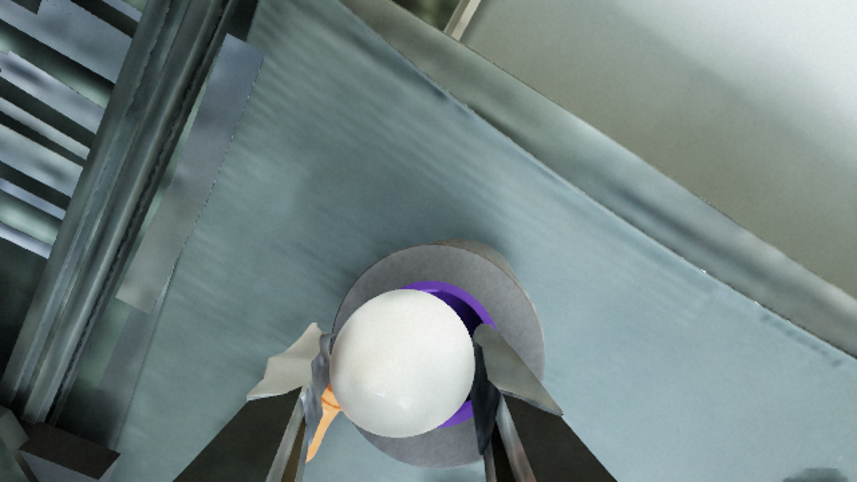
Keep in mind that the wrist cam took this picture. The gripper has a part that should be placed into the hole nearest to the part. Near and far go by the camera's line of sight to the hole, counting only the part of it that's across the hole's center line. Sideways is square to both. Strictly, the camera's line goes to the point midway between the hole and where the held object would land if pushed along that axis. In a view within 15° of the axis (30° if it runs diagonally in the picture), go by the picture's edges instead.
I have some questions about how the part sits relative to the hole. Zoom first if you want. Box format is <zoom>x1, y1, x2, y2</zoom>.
<zoom>310, 262, 530, 482</zoom>
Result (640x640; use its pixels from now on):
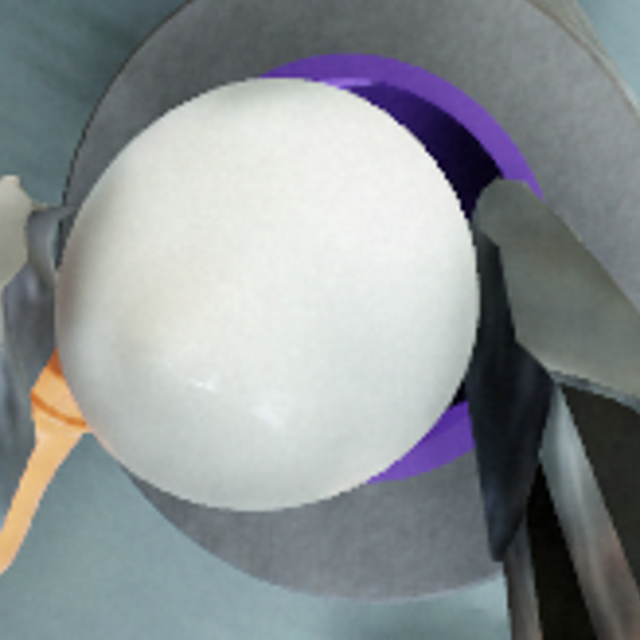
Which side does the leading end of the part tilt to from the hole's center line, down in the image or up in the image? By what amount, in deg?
Up, 3°
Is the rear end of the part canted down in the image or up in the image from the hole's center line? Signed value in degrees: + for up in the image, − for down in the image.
-3
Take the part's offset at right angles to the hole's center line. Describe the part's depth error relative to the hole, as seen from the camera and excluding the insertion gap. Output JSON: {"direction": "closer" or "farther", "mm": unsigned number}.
{"direction": "farther", "mm": 2.1}
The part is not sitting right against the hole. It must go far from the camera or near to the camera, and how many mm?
Near to the camera, by 2.1 mm.
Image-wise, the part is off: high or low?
High
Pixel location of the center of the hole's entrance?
(349, 263)
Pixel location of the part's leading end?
(284, 278)
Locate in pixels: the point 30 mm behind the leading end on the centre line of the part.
(172, 344)
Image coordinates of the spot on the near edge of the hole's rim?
(517, 193)
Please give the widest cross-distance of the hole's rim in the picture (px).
377 px
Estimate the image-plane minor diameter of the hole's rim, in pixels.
349 px
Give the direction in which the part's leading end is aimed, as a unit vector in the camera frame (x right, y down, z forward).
[0.24, 0.08, 0.97]
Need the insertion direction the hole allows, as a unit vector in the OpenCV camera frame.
[0.25, 0.13, 0.96]
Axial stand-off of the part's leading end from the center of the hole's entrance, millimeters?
16.4 mm
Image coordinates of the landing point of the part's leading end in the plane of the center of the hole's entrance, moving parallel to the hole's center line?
(328, 260)
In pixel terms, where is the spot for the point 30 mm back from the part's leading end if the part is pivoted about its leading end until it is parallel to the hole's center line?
(170, 323)
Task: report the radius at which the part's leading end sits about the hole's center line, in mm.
2.4 mm
